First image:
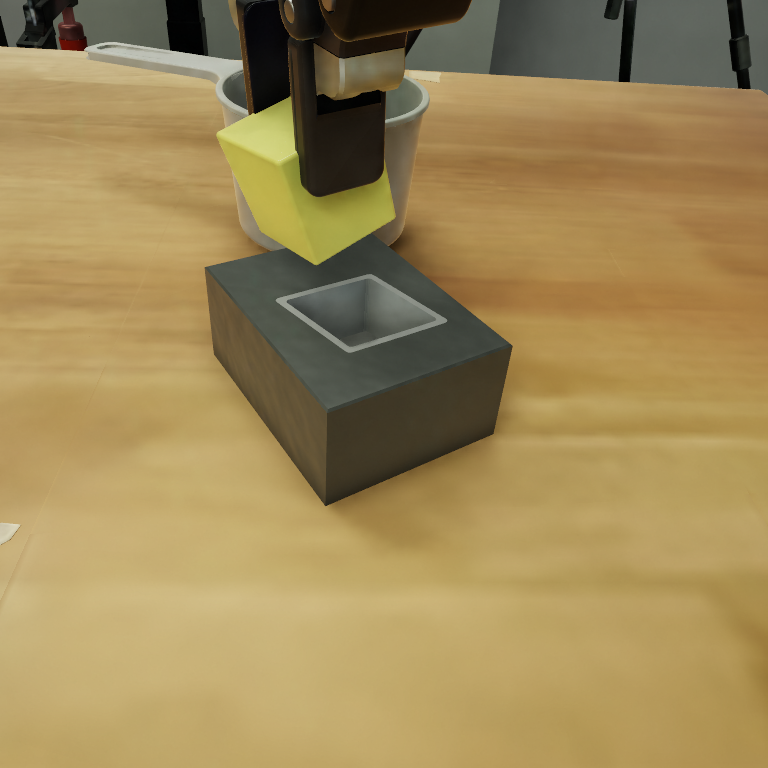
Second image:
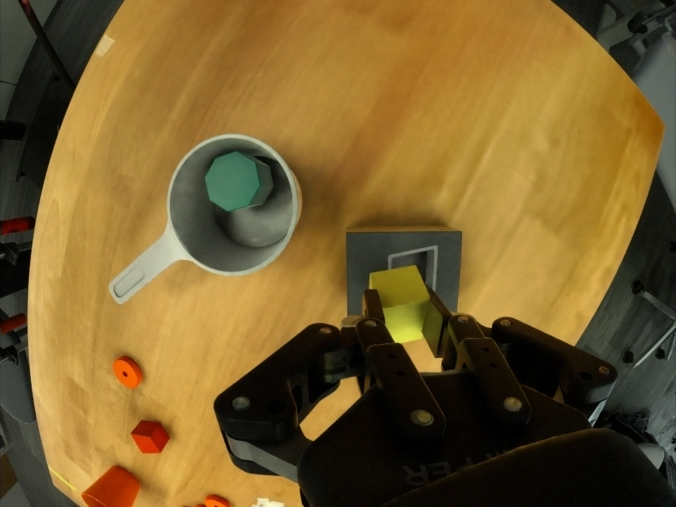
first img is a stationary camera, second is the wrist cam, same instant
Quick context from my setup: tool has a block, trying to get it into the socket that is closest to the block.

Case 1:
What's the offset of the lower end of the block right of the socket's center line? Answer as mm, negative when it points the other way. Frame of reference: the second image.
-17
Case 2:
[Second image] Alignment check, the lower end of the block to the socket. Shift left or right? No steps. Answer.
right
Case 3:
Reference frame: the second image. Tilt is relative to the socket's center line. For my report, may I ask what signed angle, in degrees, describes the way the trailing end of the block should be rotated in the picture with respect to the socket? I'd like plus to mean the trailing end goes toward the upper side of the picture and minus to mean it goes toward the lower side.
+20°
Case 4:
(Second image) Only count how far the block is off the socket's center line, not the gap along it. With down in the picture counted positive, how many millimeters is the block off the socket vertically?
2 mm
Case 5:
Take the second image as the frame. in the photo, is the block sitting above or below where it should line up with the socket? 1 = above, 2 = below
2
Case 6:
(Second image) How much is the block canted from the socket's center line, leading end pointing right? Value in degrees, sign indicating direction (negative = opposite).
-2
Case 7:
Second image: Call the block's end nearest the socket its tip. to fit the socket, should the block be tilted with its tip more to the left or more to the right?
right
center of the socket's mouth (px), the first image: (360, 310)
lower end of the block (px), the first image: (327, 225)
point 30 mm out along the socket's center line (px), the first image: (365, 216)
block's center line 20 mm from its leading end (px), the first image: (307, 167)
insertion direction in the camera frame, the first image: [-0.06, 0.78, 0.63]
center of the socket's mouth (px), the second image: (412, 275)
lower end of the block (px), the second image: (391, 287)
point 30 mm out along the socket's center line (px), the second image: (422, 288)
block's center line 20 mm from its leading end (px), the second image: (396, 308)
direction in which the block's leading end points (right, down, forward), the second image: [0.00, -0.51, 0.86]
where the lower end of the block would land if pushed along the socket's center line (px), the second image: (387, 278)
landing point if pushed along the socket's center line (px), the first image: (326, 284)
